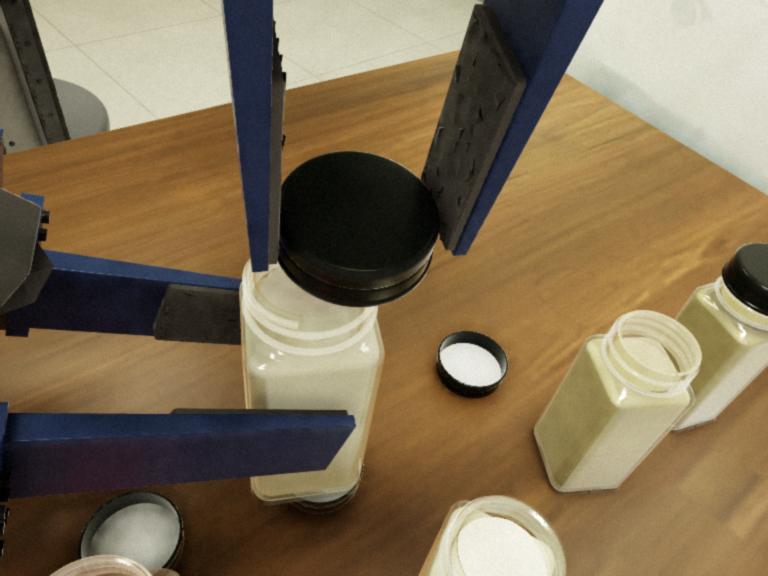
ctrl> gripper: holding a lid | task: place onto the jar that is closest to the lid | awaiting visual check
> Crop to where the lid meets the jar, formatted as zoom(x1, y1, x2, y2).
zoom(130, 70, 520, 460)
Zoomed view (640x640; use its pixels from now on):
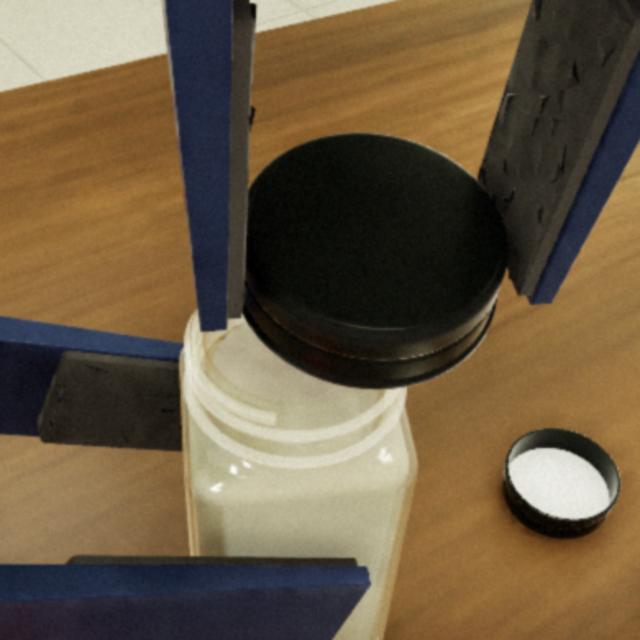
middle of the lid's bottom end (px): (366,278)
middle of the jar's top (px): (299,328)
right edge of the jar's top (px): (406,336)
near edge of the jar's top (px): (290,410)
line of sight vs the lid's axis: 39 deg
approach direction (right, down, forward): [-0.12, 0.69, 0.71]
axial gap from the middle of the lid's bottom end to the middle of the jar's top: 12.8 mm
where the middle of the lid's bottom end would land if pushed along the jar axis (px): (360,336)
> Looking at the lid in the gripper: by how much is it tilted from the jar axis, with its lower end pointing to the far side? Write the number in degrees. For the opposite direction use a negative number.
+10
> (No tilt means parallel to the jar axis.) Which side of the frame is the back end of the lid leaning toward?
Right
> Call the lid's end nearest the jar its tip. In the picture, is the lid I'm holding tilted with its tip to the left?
Yes
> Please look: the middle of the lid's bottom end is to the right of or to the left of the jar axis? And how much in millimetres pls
right, 10.2 mm
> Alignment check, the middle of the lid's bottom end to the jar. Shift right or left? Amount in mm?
left, 10.2 mm
